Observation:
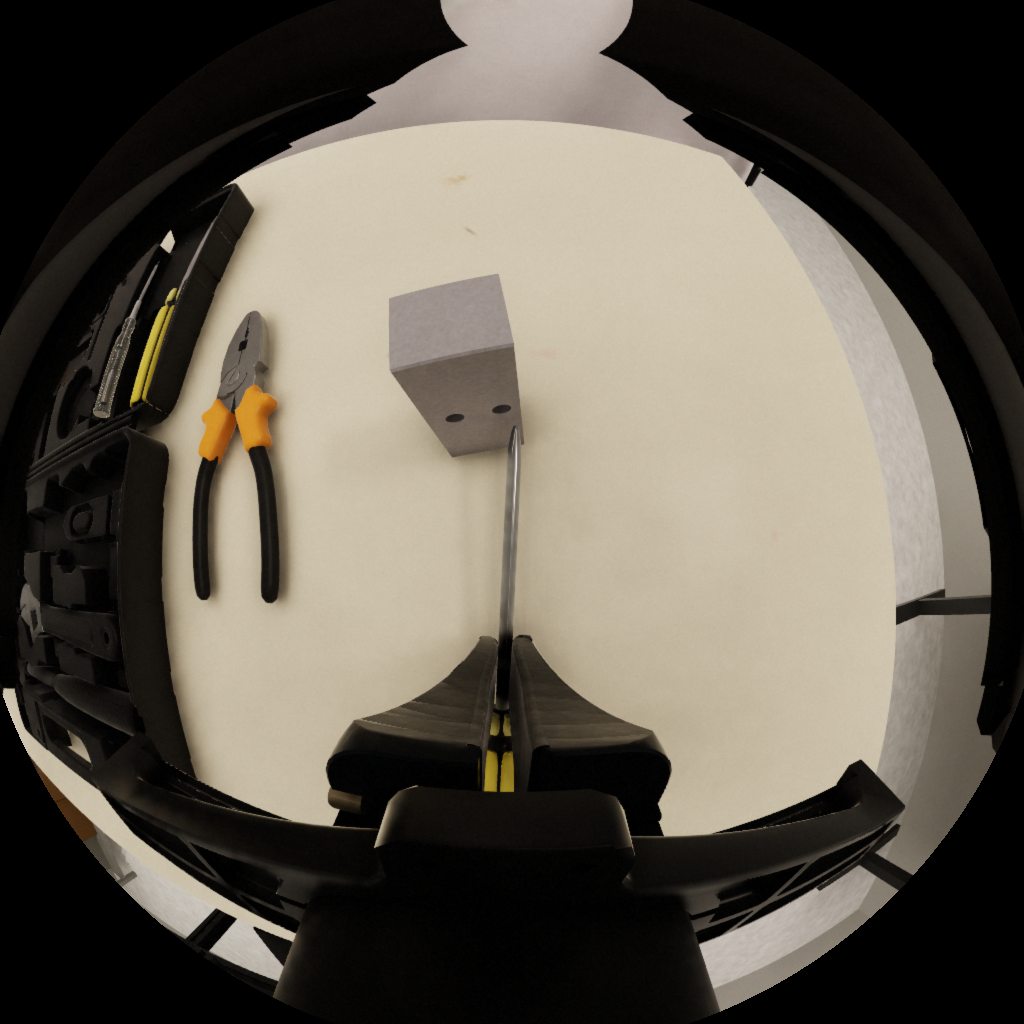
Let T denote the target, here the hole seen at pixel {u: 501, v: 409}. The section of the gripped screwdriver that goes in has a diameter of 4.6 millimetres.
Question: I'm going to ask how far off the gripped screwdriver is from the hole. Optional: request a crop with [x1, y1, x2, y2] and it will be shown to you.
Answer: [420, 360, 580, 520]
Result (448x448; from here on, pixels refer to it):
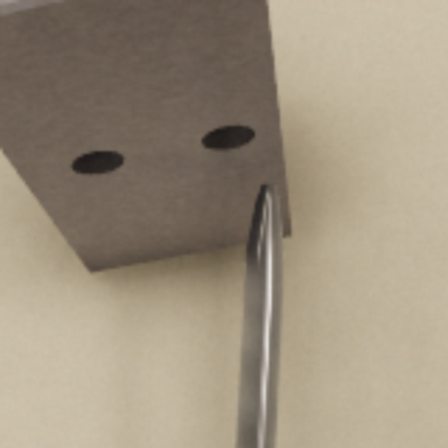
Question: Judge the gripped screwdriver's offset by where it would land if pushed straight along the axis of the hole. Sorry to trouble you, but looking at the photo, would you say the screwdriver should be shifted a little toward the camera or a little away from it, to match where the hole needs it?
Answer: toward
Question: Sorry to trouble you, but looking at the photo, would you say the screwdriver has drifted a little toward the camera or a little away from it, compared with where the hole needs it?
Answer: away
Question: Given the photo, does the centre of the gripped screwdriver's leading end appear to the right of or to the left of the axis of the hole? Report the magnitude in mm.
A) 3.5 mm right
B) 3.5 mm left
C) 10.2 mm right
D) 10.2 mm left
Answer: A
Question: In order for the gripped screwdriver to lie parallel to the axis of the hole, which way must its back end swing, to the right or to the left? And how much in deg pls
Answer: 12° right
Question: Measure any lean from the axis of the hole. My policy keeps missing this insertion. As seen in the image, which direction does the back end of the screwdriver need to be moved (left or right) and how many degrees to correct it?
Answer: Right, 12 degrees
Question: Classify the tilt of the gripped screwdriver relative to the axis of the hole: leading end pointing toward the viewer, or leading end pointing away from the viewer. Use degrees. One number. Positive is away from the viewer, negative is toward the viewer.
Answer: -5
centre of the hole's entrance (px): (228, 138)
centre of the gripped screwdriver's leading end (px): (268, 185)
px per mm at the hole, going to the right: 9.2
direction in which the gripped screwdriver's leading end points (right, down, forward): [0.05, -1.00, 0.07]
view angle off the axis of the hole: 64°
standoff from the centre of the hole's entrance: 2.5 mm
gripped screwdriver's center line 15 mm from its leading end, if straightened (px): (290, 307)
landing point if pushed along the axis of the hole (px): (264, 166)
